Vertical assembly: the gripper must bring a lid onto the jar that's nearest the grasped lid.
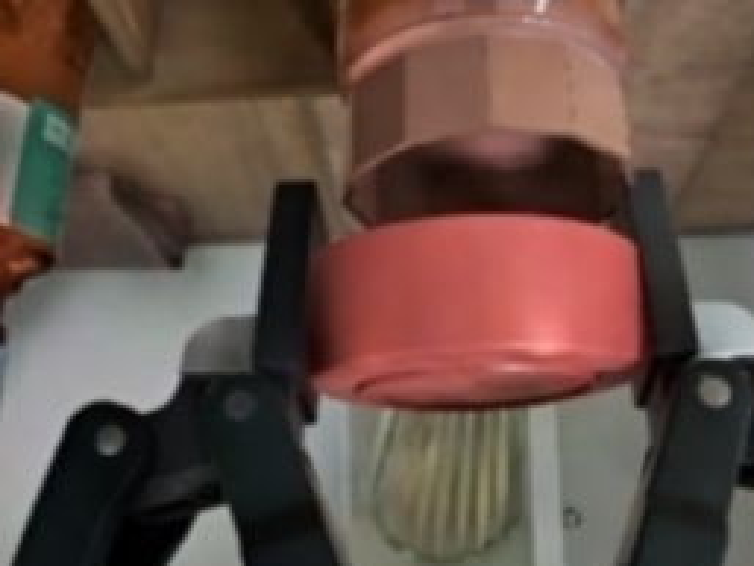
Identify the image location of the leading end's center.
(471, 272)

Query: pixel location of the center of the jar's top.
(490, 198)

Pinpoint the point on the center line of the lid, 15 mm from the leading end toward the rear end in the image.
(475, 359)

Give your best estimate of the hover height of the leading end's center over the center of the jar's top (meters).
0.0114

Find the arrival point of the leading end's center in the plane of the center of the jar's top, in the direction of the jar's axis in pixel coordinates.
(468, 210)

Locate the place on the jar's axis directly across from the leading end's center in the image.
(493, 262)

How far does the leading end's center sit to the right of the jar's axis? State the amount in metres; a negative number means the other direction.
-0.0037

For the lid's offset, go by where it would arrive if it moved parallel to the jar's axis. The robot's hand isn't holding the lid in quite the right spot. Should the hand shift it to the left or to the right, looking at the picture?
It should shift it to the right.

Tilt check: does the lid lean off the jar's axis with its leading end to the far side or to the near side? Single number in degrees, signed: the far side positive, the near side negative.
-2

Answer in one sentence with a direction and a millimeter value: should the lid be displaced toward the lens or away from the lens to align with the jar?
It should be displaced 4.6 mm toward the lens.
